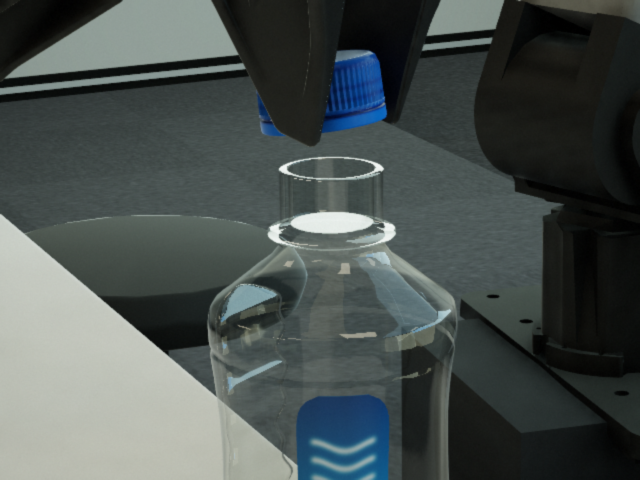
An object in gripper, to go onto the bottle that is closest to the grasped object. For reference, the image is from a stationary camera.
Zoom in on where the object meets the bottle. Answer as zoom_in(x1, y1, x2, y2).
zoom_in(230, 30, 430, 230)
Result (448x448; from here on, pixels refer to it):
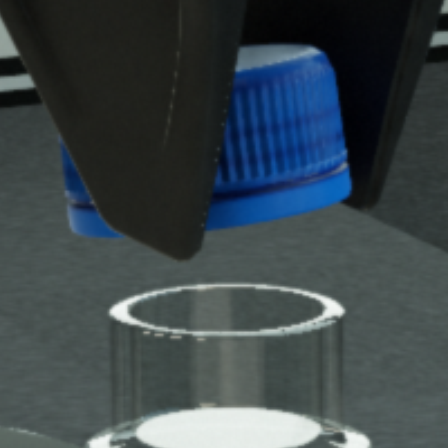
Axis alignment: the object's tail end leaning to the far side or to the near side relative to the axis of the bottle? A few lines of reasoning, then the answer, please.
Bottom at (211, 210)
10 mm back along its center line: (199, 123)
If it were straight, that would be at (210, 123)
The difference has a component of 1.3 px to the far side
At about 1.74 px/mm, that's 1.3 / 1.74 = 0.7 mm
Its tail end leans asin(0.7 / 10) = 4° that way, so its bottom points to the near side
So: far side
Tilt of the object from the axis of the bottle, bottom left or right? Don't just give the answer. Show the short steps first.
Bottom at (211, 210)
10 mm back along its center line: (199, 123)
If it were straight, that would be at (210, 123)
The difference has a component of 10.8 px left
At about 8.9 px/mm, that's 10.8 / 8.9 = 1.2 mm
Its tail end leans asin(1.2 / 10) = 7° that way, so its bottom points right
So: right
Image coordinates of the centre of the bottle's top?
(226, 308)
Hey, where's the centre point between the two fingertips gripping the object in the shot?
(234, 217)
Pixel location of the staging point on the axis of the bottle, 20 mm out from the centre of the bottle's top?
(224, 135)
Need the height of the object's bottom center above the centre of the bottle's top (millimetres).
11.1
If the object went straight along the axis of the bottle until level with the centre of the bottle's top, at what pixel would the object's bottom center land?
(212, 305)
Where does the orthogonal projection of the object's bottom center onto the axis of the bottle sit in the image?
(225, 213)
